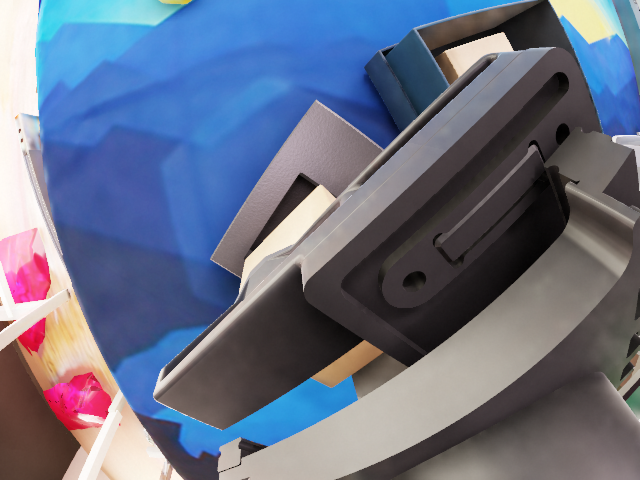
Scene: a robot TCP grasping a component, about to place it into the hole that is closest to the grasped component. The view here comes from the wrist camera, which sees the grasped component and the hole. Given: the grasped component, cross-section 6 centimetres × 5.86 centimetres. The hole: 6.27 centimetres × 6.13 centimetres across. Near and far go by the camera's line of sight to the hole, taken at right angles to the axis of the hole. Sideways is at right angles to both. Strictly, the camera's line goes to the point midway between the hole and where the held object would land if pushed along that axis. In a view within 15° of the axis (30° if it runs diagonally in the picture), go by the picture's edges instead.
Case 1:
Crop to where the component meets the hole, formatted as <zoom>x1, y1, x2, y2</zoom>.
<zoom>190, 90, 460, 360</zoom>
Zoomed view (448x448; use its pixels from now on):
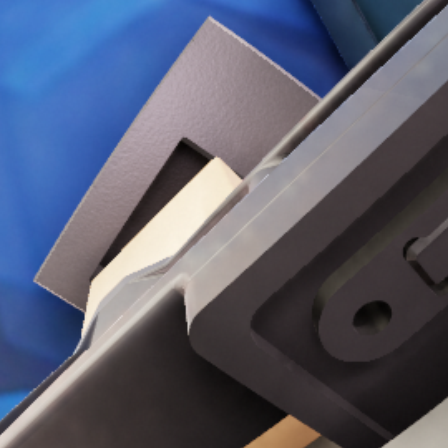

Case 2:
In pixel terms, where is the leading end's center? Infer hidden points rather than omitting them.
(213, 275)

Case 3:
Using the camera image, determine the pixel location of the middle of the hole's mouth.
(204, 254)

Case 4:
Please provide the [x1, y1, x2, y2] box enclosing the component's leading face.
[90, 154, 330, 370]

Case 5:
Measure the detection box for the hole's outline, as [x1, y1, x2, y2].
[88, 135, 317, 361]

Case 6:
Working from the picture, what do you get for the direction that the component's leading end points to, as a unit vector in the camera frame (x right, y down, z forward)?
[-0.12, -0.43, 0.89]

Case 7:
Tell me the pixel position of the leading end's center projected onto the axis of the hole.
(210, 263)

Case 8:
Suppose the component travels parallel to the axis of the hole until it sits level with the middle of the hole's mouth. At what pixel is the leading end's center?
(207, 265)

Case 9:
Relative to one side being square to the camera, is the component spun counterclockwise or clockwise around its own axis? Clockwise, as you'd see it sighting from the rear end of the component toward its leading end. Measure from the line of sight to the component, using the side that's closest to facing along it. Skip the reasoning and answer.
Counterclockwise

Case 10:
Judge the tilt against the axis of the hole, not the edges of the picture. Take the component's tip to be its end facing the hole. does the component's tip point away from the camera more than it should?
no

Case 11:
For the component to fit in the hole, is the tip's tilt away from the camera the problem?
No

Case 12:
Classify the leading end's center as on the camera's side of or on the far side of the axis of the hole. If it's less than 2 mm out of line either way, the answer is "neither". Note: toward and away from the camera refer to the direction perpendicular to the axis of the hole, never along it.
Far side

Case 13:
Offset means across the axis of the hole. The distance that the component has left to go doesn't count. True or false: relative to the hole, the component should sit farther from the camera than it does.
False

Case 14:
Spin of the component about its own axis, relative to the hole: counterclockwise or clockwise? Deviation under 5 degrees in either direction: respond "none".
Clockwise

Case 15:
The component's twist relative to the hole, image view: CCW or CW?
CW

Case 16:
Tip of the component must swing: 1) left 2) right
1

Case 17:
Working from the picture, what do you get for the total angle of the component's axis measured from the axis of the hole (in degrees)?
14.0 degrees
